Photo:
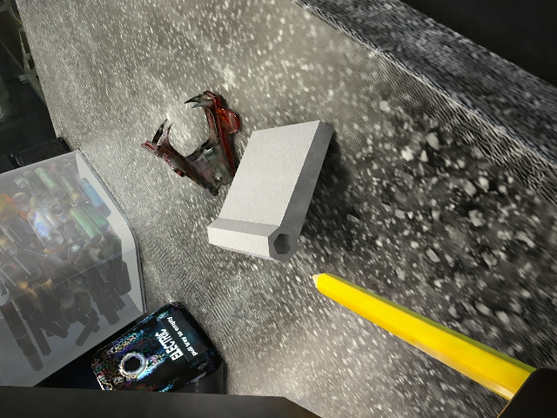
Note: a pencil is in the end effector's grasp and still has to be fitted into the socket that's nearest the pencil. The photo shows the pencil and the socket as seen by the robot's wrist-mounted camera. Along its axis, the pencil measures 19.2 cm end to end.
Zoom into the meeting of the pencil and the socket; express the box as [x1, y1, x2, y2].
[230, 180, 400, 350]
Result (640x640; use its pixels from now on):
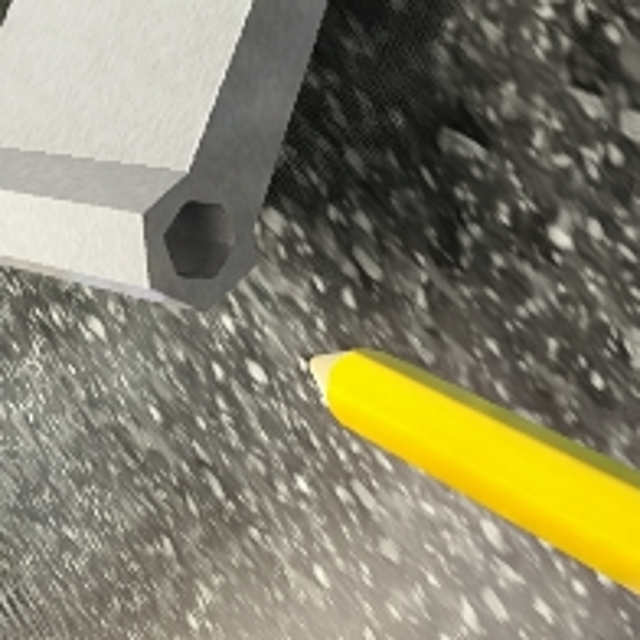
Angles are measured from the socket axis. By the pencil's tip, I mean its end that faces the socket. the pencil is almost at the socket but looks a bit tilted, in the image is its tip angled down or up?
its tip is angled up.
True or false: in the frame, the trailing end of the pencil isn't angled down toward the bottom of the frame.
False
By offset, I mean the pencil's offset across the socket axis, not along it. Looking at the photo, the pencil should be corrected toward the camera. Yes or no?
No
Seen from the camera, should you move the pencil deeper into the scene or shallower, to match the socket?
Deeper
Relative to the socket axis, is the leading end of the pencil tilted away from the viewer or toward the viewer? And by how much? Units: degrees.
11° away
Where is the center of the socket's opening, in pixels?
(200, 240)
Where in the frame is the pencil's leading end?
(305, 358)
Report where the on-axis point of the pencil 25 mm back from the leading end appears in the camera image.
(415, 414)
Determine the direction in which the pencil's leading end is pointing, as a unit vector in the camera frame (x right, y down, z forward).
[-0.31, -0.08, 0.95]
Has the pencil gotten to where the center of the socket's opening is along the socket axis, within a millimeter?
No
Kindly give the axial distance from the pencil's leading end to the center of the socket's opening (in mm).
25
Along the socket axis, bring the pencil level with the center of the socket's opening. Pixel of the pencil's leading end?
(173, 324)
